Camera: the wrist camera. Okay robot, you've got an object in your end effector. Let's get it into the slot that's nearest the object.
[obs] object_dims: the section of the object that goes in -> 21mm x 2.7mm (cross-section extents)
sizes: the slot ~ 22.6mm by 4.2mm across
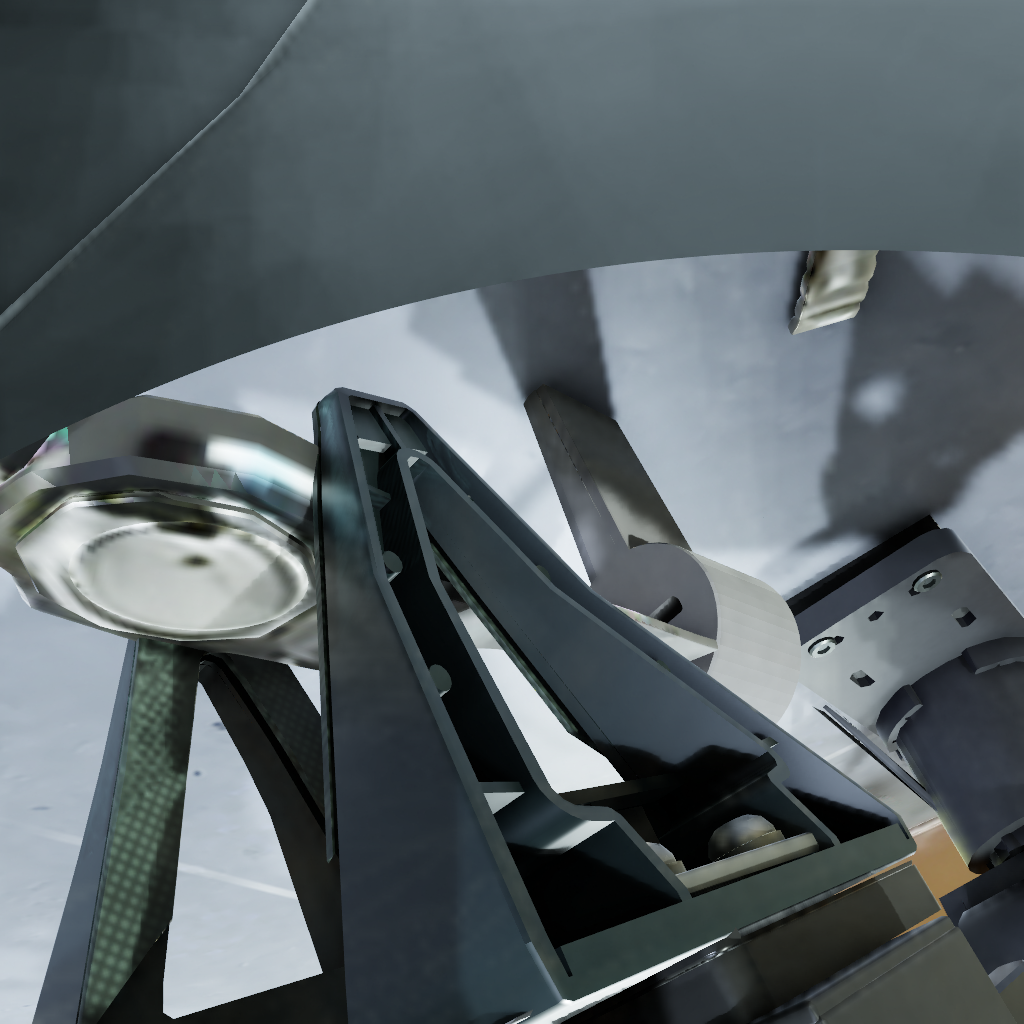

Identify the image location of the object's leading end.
(674, 663)
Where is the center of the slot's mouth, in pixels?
(639, 635)
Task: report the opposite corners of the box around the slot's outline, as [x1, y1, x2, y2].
[598, 592, 683, 677]
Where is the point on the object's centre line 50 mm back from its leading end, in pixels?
(474, 598)
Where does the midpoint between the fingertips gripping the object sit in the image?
(260, 525)
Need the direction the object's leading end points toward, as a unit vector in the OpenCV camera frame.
[0.73, 0.30, 0.62]
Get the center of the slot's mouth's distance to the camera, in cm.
20.8 cm
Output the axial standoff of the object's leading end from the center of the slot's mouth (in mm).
0.8 mm
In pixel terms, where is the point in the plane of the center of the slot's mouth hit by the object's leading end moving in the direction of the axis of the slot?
(677, 664)
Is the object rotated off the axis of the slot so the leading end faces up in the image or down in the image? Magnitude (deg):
Down, 1°
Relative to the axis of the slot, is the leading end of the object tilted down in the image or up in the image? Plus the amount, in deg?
Down, 1°
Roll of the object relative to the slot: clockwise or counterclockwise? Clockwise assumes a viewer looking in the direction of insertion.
Clockwise
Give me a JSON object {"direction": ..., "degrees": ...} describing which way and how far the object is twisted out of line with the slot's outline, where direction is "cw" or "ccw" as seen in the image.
{"direction": "cw", "degrees": 16}
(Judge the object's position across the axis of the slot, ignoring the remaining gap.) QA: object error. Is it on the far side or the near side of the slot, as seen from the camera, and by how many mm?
Near side, 11.2 mm
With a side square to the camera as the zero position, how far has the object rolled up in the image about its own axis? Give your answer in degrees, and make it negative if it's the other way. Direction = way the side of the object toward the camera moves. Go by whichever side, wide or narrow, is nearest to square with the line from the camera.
+34
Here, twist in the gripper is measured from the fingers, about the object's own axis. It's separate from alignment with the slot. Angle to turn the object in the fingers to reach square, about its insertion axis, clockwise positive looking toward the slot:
-12°
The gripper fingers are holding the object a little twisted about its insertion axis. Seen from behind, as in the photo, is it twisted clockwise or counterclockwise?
Clockwise
